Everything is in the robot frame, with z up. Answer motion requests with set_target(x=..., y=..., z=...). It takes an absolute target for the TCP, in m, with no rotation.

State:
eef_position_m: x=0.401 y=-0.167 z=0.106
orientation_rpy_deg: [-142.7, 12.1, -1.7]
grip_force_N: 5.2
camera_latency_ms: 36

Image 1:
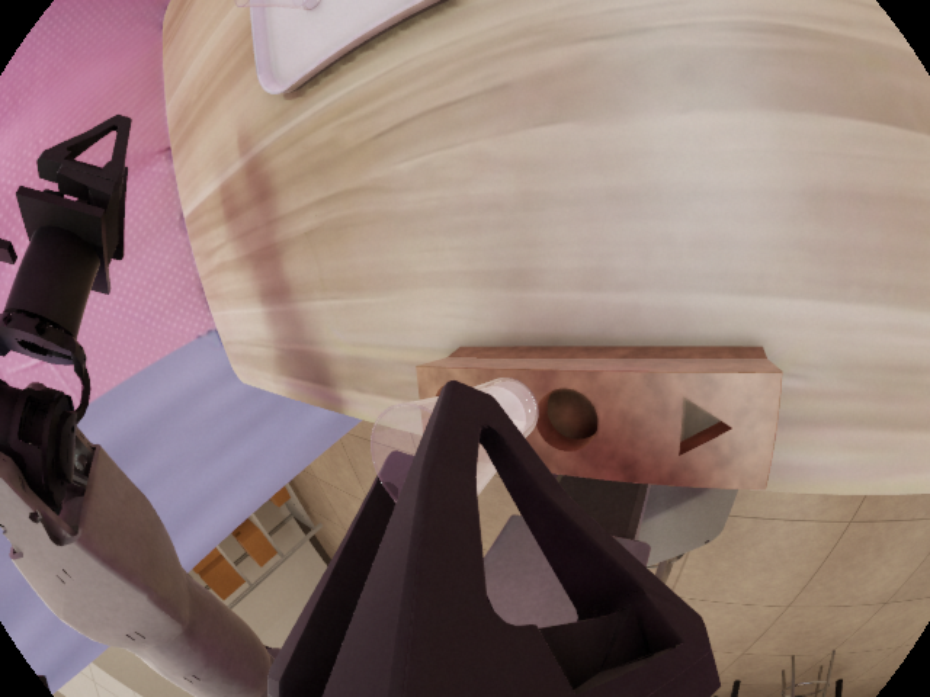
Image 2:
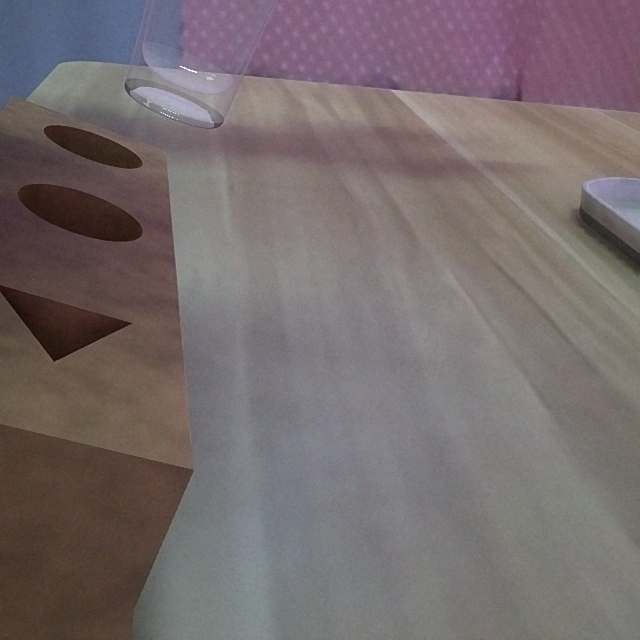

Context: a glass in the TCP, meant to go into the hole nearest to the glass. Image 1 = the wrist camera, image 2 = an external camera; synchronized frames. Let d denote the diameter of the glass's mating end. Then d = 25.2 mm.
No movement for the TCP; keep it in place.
set_target(x=0.401, y=-0.167, z=0.106)
